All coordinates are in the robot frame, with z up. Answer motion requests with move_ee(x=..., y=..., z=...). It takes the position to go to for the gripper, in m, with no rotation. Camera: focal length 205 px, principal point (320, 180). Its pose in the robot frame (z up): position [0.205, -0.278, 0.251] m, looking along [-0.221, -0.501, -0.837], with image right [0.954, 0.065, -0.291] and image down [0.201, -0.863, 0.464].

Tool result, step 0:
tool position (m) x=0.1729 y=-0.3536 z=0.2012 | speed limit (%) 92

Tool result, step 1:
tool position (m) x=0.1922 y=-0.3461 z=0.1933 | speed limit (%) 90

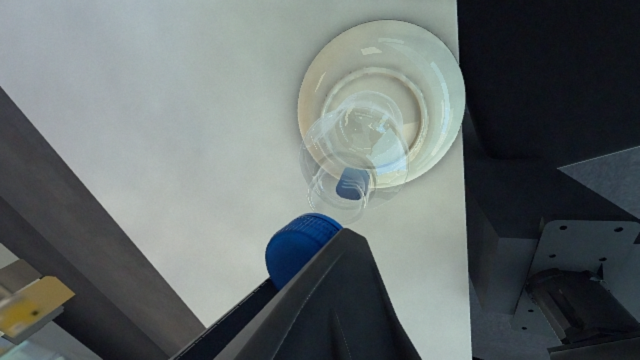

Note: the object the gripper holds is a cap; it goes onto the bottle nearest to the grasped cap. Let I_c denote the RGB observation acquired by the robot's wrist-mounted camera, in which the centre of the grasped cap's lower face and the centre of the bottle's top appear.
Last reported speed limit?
90%

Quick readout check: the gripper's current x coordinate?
0.1922 m

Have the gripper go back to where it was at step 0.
move_ee(x=0.1729, y=-0.3536, z=0.2012)

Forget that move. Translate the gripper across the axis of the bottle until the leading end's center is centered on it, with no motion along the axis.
move_ee(x=0.1938, y=-0.3312, z=0.1933)

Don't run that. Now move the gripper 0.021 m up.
move_ee(x=0.1922, y=-0.3461, z=0.2143)
